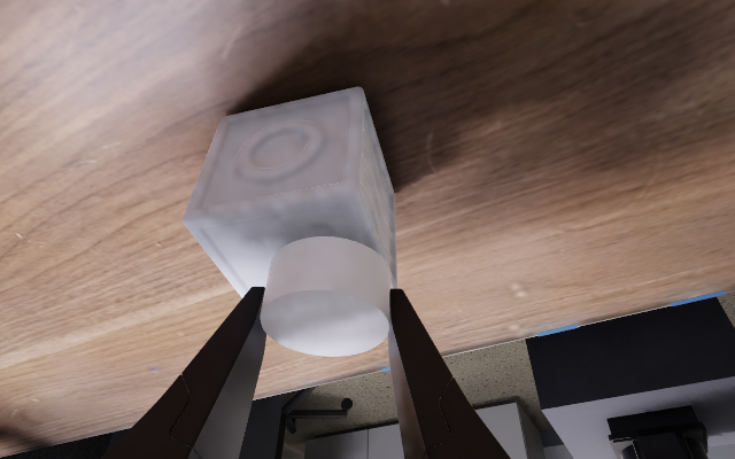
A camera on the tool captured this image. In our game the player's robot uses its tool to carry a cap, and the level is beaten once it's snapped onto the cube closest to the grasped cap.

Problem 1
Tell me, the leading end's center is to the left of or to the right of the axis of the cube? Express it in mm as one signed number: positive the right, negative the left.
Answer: 10
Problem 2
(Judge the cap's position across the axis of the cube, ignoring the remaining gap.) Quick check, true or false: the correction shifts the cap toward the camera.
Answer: False
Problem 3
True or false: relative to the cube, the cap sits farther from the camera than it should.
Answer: False
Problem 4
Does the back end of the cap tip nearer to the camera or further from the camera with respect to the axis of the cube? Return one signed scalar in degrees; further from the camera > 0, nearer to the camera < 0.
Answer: 1
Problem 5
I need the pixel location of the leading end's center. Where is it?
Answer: [330, 275]
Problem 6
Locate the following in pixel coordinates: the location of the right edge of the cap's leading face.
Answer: [389, 282]
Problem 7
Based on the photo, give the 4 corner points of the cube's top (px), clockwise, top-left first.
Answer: [177, 219], [357, 187], [399, 299], [255, 318]
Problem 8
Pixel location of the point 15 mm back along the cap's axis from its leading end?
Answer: [325, 318]
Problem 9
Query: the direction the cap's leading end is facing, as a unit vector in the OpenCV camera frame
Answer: [0.04, -0.75, 0.66]
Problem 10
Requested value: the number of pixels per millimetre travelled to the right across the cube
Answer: 3.2
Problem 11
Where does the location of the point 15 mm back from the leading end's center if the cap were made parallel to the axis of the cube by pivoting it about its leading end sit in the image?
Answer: [326, 317]
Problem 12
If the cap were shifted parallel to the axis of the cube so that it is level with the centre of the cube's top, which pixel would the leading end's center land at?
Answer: [331, 261]
